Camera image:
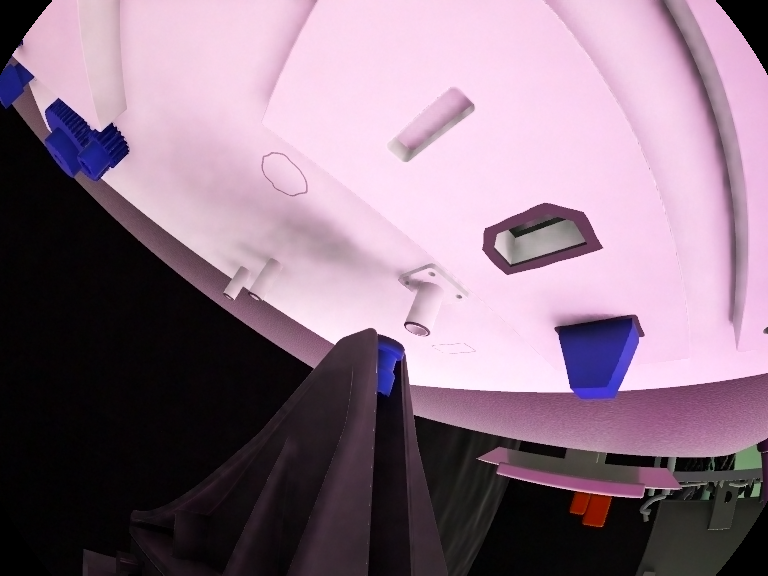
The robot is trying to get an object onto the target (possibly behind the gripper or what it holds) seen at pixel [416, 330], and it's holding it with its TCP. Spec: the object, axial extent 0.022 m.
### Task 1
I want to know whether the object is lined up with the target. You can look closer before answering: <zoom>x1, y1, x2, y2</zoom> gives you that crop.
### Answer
<zoom>320, 260, 450, 390</zoom>
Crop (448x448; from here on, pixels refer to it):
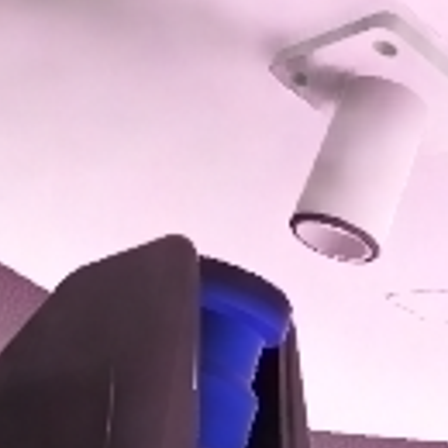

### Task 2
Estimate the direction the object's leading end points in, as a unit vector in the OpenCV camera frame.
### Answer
[0.29, -0.84, 0.46]

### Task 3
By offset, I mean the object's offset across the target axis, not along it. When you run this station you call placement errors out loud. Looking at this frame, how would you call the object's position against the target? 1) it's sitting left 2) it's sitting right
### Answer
1

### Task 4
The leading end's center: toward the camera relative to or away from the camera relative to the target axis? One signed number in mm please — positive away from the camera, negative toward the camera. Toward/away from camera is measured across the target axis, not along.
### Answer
0

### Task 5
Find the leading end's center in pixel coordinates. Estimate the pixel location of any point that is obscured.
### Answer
(215,283)

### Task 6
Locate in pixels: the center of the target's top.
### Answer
(332,242)

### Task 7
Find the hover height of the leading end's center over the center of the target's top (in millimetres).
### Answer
8 mm

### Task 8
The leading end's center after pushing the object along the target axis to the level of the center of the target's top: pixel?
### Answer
(249,207)

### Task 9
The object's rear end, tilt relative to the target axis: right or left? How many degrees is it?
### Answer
right, 5°

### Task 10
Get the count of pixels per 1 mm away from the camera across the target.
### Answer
4.2
